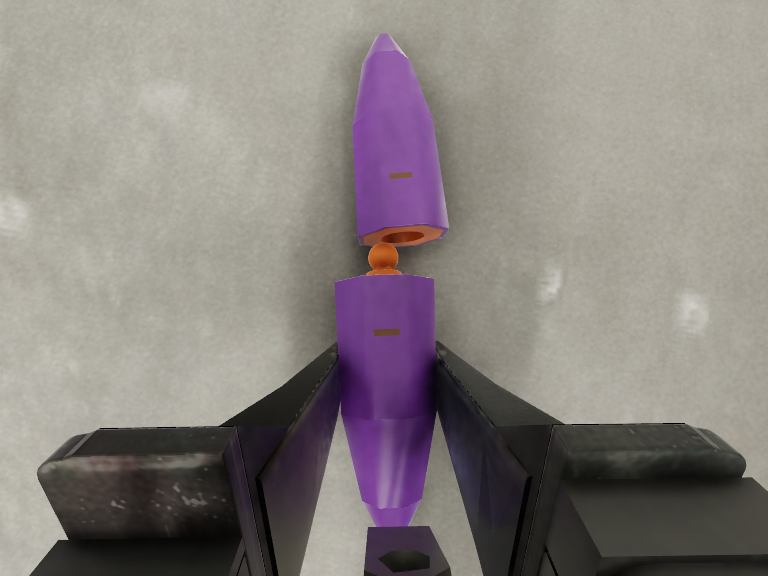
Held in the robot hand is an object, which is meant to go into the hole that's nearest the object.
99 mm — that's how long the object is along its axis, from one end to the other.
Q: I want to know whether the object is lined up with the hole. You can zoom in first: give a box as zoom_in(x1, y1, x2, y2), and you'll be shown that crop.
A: zoom_in(310, 210, 460, 360)
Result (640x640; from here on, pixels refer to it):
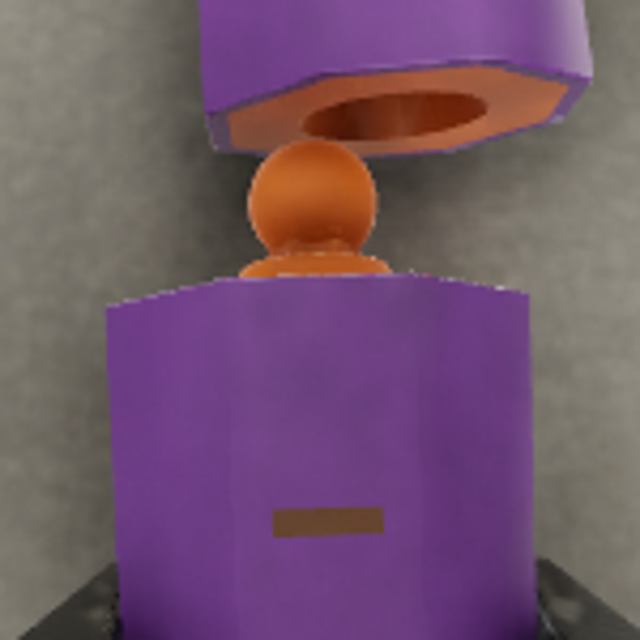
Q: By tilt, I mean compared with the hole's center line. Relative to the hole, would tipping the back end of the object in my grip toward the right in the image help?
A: Yes
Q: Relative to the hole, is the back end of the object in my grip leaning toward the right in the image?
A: No
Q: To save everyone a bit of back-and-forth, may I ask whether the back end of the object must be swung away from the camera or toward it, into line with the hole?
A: Away
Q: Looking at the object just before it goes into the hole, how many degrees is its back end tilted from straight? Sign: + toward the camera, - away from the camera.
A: +4°
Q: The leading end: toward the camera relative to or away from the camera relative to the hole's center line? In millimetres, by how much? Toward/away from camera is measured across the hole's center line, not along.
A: toward, 7.7 mm
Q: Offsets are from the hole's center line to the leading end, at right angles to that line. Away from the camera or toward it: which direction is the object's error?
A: Toward the camera.
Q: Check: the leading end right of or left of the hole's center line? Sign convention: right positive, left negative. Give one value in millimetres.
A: -7.6
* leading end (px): (310, 141)
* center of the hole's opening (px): (394, 116)
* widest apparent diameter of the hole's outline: 181 px
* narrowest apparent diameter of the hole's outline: 41 px
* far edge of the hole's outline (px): (393, 136)
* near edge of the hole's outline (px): (395, 93)
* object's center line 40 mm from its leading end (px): (327, 614)
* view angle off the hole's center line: 77 degrees
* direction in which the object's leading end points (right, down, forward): [-0.03, -0.99, 0.15]
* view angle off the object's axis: 74 degrees
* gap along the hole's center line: 3.3 mm
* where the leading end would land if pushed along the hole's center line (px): (307, 104)
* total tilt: 5 degrees
